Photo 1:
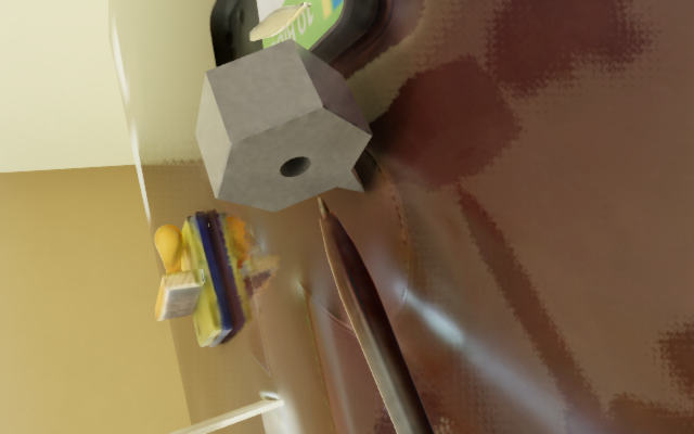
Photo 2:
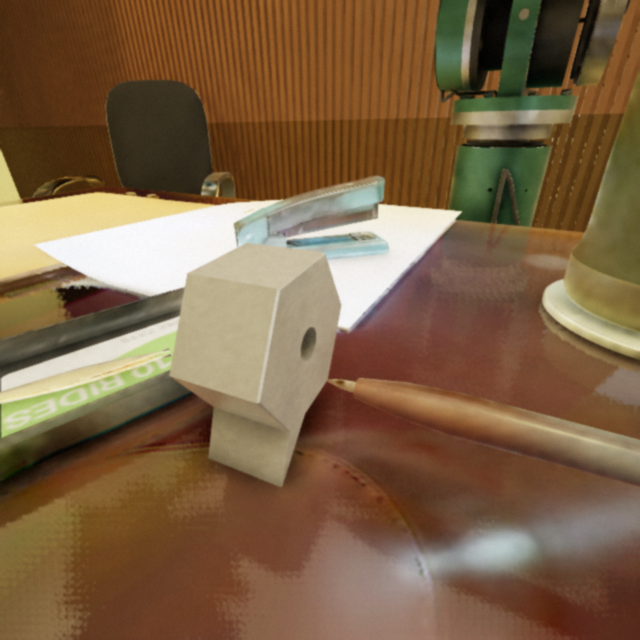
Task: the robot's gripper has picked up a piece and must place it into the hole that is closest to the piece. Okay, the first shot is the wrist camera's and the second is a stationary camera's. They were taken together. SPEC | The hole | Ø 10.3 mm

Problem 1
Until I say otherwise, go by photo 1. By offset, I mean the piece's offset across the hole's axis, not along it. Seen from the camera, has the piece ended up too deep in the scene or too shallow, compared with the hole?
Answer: Too deep
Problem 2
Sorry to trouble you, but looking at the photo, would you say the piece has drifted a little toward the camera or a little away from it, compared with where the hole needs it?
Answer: away
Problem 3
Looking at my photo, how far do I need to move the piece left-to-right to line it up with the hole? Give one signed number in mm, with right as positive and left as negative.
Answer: -3.3 mm
